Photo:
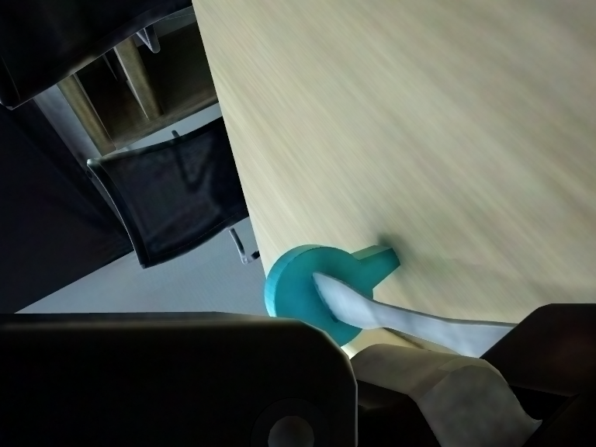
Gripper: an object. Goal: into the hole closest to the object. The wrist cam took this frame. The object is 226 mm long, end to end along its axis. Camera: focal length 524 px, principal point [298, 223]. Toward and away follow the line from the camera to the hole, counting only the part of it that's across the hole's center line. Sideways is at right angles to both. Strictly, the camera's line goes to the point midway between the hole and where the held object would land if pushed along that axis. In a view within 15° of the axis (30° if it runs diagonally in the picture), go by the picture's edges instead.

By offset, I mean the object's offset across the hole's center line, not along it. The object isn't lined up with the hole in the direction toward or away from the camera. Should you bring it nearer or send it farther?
Farther

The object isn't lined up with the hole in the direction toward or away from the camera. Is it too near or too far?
Too near

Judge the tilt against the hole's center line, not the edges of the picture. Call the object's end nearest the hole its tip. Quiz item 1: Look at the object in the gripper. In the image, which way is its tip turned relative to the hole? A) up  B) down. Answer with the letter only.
B

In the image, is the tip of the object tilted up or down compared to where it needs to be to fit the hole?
down

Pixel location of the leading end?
[322, 293]

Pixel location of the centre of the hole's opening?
[325, 299]

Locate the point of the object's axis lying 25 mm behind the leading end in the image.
[342, 299]

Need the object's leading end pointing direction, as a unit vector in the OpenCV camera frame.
[-0.27, 0.04, 0.96]

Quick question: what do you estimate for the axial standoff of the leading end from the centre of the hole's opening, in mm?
2.9

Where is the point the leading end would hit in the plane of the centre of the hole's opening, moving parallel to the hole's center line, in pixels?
[320, 292]

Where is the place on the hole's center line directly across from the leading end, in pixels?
[327, 300]
